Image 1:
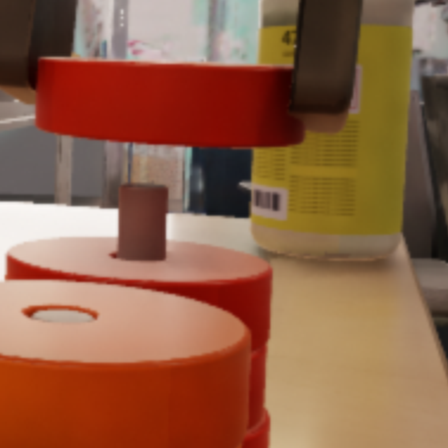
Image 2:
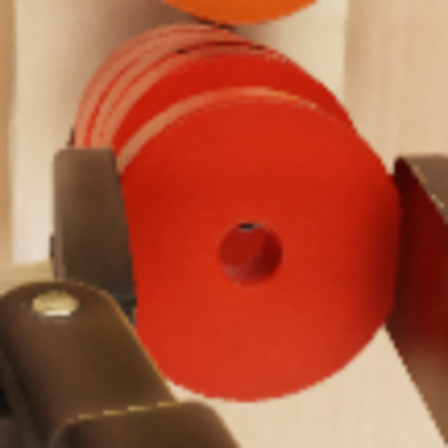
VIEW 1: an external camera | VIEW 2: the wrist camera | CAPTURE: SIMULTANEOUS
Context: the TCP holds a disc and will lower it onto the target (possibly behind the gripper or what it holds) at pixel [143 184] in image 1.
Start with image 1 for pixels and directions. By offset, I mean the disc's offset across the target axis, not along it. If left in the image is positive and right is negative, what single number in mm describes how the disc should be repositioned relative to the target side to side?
+2.6 mm
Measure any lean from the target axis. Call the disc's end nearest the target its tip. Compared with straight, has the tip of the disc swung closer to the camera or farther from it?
farther
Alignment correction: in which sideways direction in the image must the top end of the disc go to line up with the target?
Left
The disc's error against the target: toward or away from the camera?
Away
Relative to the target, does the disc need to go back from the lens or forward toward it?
Forward toward the lens, 1.7 mm.
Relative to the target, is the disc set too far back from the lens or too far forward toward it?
Too far back from the lens, 1.7 mm.
